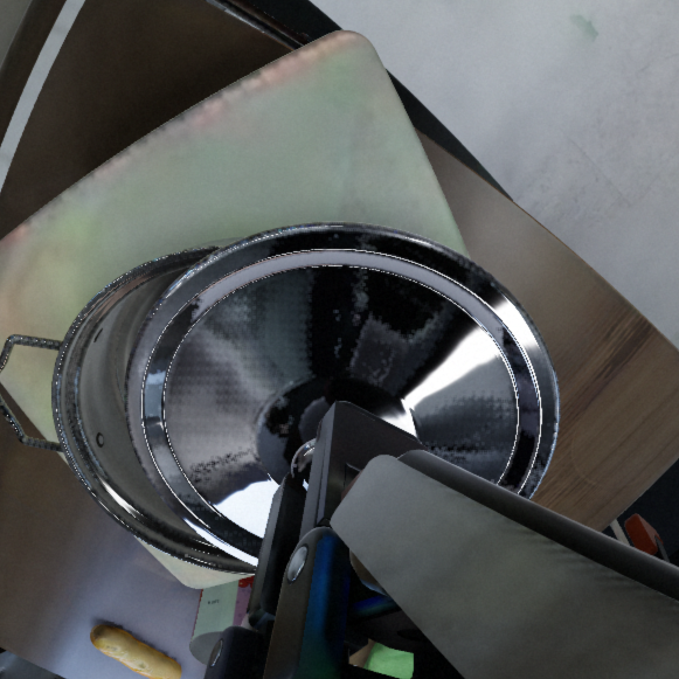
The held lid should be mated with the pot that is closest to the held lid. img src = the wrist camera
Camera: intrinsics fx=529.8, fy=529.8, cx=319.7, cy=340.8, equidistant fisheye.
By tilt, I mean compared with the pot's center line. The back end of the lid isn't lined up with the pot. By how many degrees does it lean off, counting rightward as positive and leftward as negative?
-4.9°
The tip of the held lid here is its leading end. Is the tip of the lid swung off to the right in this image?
Yes.
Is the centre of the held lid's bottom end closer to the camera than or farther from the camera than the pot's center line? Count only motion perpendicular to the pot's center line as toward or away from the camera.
closer
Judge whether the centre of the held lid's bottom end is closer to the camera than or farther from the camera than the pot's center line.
closer
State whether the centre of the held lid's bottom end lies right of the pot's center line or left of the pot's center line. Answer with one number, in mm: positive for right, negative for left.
+21
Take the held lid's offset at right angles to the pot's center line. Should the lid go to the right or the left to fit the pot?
It should go to the left.
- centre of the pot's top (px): x=244, y=448
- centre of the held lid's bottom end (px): x=338, y=439
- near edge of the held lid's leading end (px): x=365, y=254
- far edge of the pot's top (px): x=242, y=575
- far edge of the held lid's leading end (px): x=319, y=560
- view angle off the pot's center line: 39.5 degrees
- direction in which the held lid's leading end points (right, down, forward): [0.09, -0.45, 0.89]
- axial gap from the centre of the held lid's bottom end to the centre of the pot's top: 5 mm
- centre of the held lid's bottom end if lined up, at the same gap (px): x=241, y=462
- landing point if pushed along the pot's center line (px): x=337, y=425
